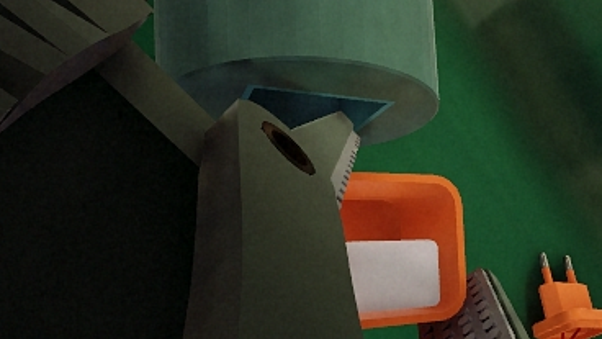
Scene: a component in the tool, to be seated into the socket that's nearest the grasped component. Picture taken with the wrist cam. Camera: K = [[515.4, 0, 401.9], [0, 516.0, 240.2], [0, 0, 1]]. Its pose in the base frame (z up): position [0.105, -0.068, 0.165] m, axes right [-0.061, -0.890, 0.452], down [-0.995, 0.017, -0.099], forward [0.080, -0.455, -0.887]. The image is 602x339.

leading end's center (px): (368, 185)
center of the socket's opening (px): (305, 117)
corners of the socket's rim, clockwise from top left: (254, 87), (387, 103), (341, 138), (230, 130)
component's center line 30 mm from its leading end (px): (374, 307)
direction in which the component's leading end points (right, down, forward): [-0.05, -1.00, 0.05]
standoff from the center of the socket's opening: 21.9 mm
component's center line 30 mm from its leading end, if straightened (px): (375, 308)
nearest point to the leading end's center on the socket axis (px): (308, 197)
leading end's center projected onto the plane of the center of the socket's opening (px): (363, 98)
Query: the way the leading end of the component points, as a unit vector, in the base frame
[1.00, 0.00, 0.04]
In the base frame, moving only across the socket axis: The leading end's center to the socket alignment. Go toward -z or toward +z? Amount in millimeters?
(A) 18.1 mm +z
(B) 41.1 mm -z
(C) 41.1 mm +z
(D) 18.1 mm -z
D
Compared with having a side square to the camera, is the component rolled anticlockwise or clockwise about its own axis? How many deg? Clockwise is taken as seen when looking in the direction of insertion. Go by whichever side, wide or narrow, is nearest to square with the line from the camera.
clockwise, 22.3°
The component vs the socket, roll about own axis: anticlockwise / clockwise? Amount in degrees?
anticlockwise, 1.7°
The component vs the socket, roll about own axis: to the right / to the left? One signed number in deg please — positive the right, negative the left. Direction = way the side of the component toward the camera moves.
-1.7
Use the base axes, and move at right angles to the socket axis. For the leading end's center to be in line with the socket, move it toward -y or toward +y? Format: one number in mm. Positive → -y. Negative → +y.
-9.7
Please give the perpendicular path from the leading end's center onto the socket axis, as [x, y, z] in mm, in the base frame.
[0.0, 9.7, -18.1]
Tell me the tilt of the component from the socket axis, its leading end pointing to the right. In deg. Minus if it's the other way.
0.5
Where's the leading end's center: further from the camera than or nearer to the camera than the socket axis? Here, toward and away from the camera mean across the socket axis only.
nearer
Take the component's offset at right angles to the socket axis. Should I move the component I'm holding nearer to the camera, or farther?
I should move it farther.
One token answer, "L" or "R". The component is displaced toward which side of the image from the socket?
R
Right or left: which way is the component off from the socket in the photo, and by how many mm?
Right, 15.4 mm
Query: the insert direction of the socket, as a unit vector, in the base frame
[1.00, 0.00, 0.00]
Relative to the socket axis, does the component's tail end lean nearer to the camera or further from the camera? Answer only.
further
